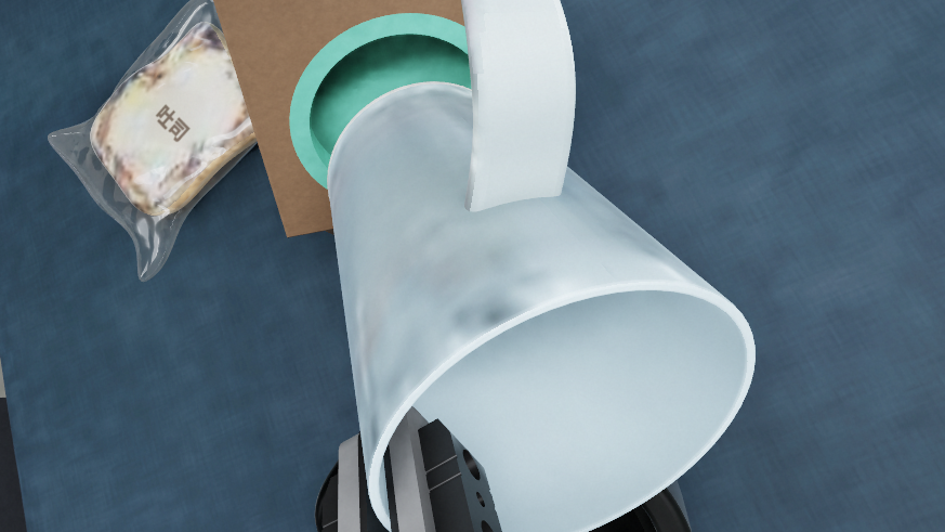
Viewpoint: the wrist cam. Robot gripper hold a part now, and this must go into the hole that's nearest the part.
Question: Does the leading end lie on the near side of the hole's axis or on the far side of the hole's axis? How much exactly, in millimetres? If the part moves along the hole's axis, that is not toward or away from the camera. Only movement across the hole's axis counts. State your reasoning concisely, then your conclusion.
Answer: Leading end at (423, 174), hole at (402, 122)
Gap along the axis ≈ 26.5 mm
Pushed straight in, it lands at (407, 129)
Its miss has a component of 8.9 px to the far side
Scale that way ≈ 2.36 px/mm
Offset = 8.9 / 2.36 = 3.8 mm
Final answer: Far side, 3.8 mm
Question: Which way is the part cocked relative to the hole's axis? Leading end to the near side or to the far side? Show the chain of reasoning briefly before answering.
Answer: Leading end at (423, 174)
50 mm back along its center line: (473, 266)
If it were straight, that would be at (462, 288)
The difference has a component of 15.5 px to the near side
At about 2.44 px/mm, that's 15.5 / 2.44 = 6.4 mm
Its tail end leans asin(6.4 / 50) = 7° that way, so its leading end points to the far side
Final answer: Far side
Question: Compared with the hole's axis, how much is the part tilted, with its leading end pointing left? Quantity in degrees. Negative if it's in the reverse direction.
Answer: +5
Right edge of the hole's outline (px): (489, 91)
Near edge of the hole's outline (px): (373, 40)
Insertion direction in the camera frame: [-0.20, -0.68, 0.70]
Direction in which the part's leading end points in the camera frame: [-0.25, -0.56, 0.79]
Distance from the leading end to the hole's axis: 3.9 mm
